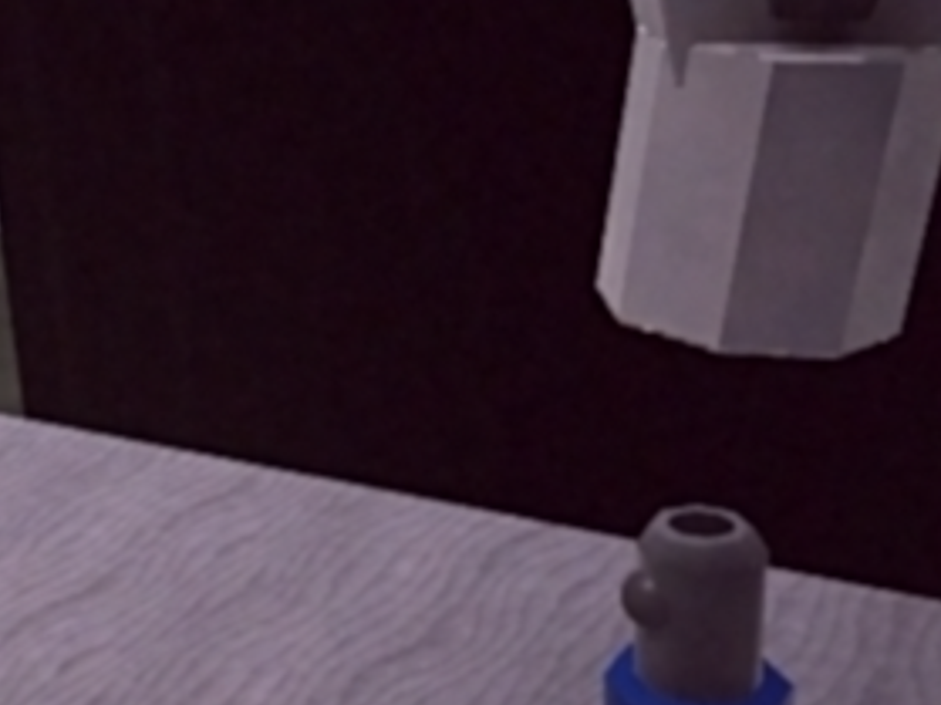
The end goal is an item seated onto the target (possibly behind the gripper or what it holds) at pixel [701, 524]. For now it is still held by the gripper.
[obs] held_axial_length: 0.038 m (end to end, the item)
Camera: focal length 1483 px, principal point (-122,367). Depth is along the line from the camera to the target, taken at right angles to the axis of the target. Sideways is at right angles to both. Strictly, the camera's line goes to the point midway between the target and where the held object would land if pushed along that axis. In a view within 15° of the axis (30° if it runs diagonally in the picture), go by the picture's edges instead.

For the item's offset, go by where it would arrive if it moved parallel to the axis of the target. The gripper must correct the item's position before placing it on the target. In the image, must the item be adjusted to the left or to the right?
To the left
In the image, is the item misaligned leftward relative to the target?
No
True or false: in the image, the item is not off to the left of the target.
True
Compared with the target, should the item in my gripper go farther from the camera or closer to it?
It should go farther from the camera.
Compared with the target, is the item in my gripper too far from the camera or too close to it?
It's too close to the camera.
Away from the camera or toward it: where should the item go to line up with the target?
Away from it
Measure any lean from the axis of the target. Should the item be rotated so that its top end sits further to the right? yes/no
no
